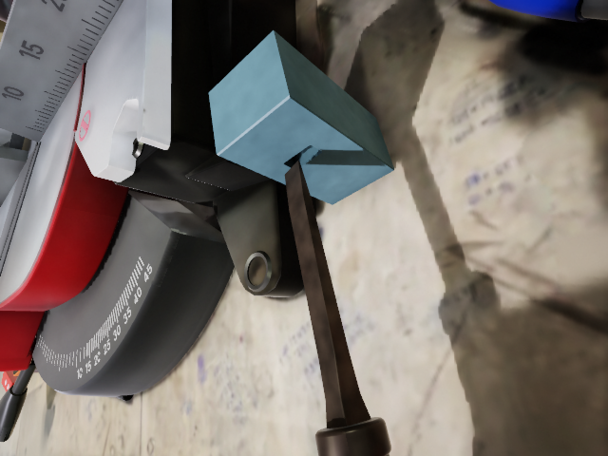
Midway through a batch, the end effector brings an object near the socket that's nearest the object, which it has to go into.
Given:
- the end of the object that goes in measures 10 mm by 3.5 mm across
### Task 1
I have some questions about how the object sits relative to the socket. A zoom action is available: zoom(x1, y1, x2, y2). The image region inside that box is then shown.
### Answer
zoom(220, 120, 350, 250)
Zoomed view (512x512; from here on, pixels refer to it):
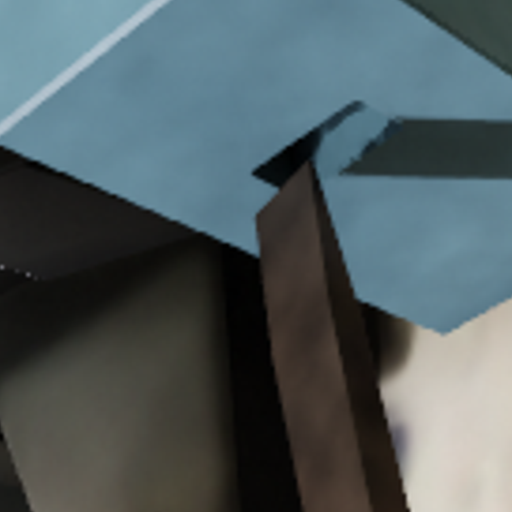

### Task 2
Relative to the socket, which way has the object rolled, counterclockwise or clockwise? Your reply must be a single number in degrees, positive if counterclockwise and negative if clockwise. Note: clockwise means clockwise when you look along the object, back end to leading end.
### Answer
16

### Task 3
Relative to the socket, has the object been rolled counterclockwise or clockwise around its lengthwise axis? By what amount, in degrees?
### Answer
Counterclockwise, 16 deg

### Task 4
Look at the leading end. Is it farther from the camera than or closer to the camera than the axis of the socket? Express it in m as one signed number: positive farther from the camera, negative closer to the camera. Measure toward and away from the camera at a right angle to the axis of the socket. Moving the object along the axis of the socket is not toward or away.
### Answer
-0.0031

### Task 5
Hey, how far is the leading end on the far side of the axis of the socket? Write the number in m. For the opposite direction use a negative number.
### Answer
-0.0031
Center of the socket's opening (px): (326, 150)
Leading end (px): (283, 189)
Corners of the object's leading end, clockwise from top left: (307, 159), (314, 161), (260, 217), (253, 216)
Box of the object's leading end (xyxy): [253, 159, 314, 217]
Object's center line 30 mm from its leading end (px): (345, 468)
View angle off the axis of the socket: 55 deg
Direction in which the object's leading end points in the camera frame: [-0.20, -0.89, 0.40]
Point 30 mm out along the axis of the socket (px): (391, 414)
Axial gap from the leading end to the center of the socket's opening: 0.0053 m
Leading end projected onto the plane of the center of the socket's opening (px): (273, 144)
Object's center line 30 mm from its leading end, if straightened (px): (346, 466)
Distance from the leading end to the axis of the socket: 0.0059 m
